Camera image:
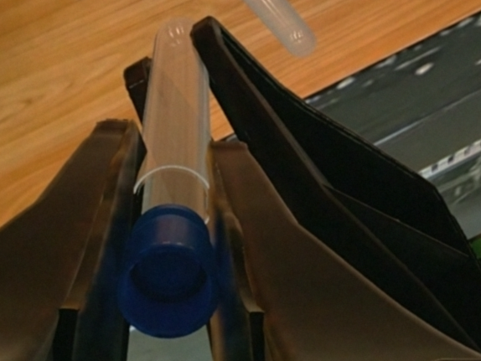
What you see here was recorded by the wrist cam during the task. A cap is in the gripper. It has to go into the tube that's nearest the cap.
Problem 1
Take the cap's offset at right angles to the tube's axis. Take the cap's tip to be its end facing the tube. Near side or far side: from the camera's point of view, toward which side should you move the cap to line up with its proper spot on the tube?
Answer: Near side
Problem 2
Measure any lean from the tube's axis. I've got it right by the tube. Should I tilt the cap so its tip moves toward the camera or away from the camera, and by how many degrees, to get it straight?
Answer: Tip toward the camera, 6°
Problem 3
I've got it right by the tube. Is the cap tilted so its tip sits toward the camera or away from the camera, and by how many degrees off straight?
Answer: Tip away from the camera, 6°
